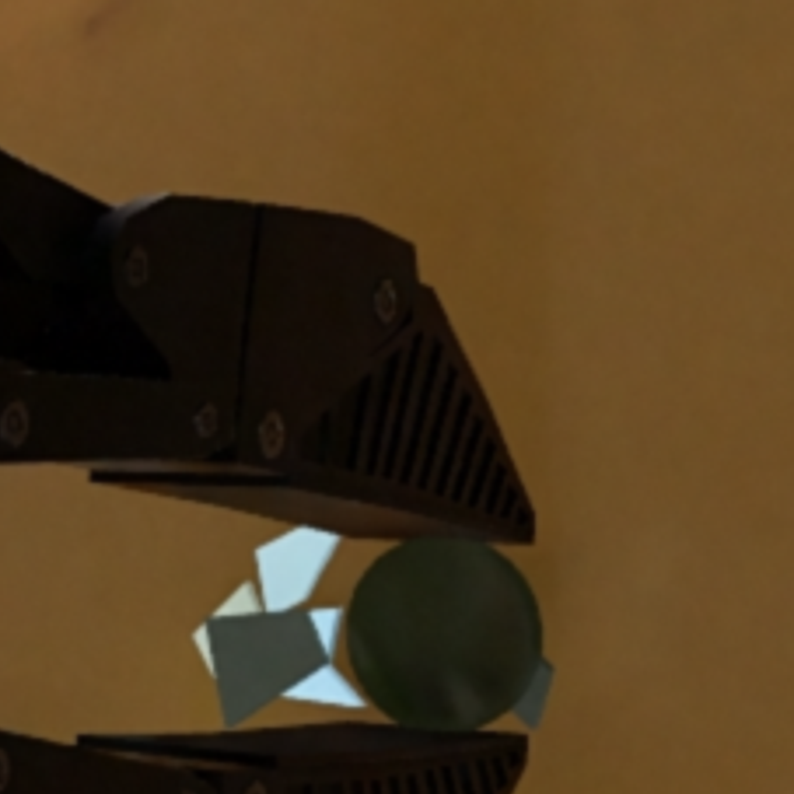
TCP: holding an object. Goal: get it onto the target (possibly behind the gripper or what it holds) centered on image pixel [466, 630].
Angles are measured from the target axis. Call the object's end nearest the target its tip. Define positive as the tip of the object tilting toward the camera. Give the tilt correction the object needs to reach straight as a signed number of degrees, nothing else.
11
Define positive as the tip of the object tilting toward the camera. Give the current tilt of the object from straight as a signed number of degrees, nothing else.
-11
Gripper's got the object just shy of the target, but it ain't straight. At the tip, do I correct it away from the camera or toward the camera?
Toward
